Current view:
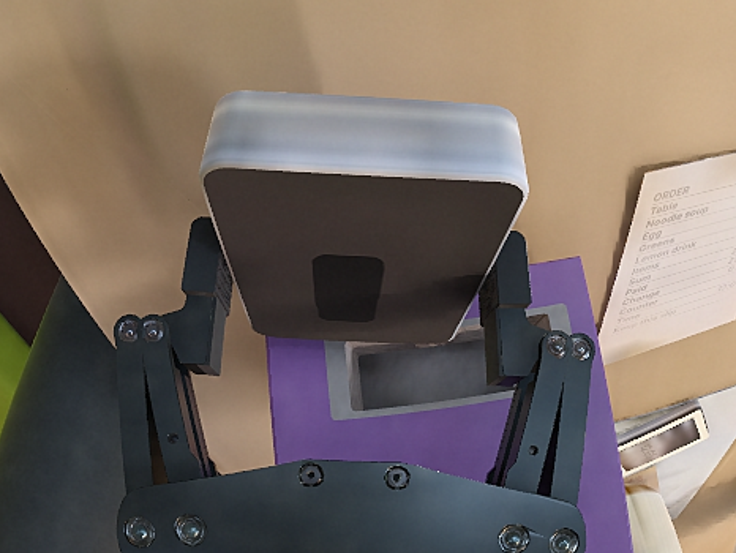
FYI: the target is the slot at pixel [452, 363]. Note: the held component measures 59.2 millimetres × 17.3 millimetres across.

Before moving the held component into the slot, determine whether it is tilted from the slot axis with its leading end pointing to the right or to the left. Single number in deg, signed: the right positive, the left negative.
-8
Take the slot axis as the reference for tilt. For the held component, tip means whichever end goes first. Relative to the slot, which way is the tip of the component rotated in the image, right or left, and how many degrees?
Left, 8 degrees
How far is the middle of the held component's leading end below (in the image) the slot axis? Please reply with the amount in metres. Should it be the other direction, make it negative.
-0.0144
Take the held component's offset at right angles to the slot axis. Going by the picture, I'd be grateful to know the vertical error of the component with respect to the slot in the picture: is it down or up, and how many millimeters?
Up, 14.4 mm
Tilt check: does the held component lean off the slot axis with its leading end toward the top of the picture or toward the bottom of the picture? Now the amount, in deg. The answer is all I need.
down, 10°
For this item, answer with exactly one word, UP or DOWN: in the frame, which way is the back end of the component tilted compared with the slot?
UP
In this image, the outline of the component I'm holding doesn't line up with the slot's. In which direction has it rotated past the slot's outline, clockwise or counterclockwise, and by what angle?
Clockwise, 7°.
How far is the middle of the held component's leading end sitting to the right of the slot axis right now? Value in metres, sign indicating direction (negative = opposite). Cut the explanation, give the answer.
-0.0299
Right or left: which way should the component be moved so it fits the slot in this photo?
right
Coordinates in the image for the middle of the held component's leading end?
(352, 315)
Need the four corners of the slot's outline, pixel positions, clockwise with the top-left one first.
(344, 341), (547, 312), (560, 381), (351, 411)
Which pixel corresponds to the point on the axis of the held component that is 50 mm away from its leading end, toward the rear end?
(358, 237)
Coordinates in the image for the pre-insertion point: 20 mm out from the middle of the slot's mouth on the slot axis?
(455, 355)
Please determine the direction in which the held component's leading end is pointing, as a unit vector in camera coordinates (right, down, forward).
[-0.09, 0.61, 0.79]
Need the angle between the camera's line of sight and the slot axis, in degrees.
7°
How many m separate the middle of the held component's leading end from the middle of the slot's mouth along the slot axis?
Hard to tell when looking along the axis: probably 0.0020 to 0.0210 m. A side view would settle it.
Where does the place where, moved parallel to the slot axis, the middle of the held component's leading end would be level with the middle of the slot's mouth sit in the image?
(355, 319)
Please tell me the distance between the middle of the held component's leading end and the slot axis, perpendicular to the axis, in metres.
0.0332 m
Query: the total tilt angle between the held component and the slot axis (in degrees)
13°
